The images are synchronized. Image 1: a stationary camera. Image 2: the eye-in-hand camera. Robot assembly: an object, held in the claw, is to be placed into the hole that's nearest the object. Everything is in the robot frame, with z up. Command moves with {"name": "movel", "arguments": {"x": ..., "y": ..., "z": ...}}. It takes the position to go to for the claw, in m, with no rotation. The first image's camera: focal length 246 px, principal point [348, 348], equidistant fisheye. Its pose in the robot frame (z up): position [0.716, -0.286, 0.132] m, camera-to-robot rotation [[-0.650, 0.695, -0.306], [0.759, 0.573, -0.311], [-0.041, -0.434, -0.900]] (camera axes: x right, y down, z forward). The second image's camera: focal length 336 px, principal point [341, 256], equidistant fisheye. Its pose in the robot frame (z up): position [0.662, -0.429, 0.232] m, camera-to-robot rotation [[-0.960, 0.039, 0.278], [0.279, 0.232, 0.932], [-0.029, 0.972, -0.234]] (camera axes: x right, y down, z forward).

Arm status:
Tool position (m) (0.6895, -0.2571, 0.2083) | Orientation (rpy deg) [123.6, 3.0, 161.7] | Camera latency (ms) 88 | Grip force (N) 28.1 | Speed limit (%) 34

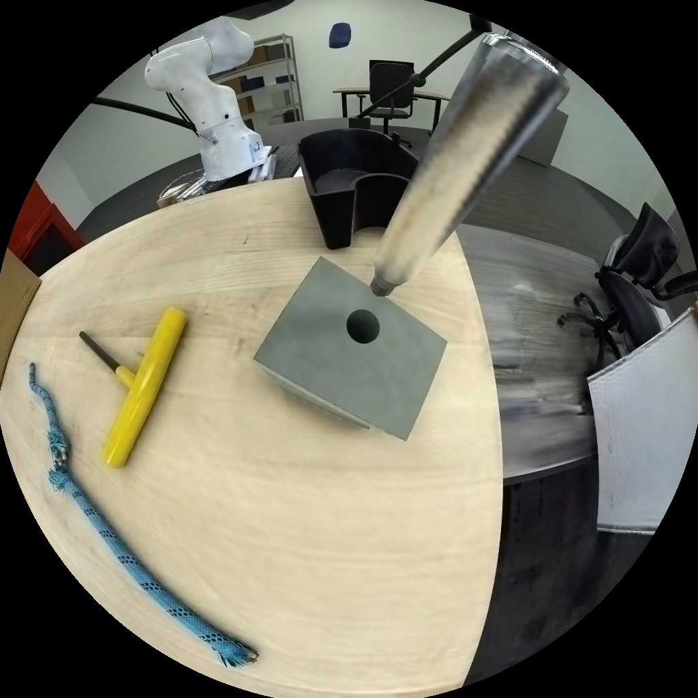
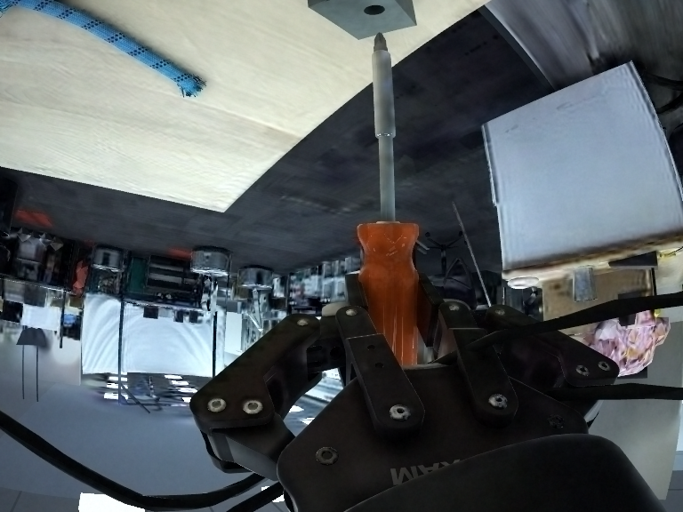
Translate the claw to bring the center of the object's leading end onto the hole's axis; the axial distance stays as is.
{"name": "movel", "arguments": {"x": 0.6910, "y": -0.2522, "z": 0.2059}}
